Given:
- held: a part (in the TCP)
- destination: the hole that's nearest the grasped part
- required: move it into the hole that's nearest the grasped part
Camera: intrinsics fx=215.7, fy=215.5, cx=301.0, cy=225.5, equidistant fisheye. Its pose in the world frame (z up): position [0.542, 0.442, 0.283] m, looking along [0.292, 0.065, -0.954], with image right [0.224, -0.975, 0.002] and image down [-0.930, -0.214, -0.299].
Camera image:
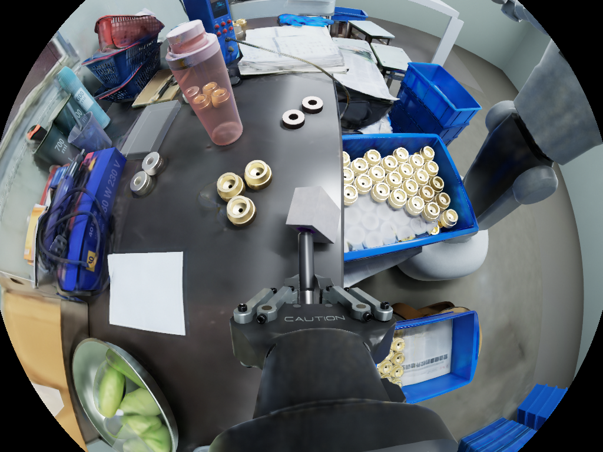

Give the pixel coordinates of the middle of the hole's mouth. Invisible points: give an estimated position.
[305, 230]
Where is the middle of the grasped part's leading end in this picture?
[305, 233]
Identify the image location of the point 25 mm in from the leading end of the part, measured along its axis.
[305, 254]
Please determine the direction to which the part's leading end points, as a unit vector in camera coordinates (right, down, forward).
[-0.01, -0.90, 0.44]
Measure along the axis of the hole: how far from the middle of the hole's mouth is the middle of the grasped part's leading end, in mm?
2.7 mm
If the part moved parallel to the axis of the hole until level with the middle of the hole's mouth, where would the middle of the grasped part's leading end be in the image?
[306, 231]
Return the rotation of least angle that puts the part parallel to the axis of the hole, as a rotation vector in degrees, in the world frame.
[0, -9, -14]
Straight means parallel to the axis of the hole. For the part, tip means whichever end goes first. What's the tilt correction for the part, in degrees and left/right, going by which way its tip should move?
13° right
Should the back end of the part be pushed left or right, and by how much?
Left, 13°
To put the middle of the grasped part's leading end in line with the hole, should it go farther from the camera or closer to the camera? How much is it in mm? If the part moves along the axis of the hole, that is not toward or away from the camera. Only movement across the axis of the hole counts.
Hard to tell from this view: probably between 11.0 mm closer and 6.0 mm farther. A closer look or another angle would help.
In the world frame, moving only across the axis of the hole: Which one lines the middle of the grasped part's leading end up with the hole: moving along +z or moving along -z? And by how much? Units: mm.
Unclear from this view: somewhere between 5.0 mm -z and 12.0 mm +z. A closer look or another angle would help.
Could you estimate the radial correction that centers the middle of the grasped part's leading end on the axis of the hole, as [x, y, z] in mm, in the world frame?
[0.0, 0.1, 2.3]
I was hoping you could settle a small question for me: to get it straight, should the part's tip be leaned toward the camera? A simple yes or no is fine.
Yes
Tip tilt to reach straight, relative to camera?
9° toward the camera.
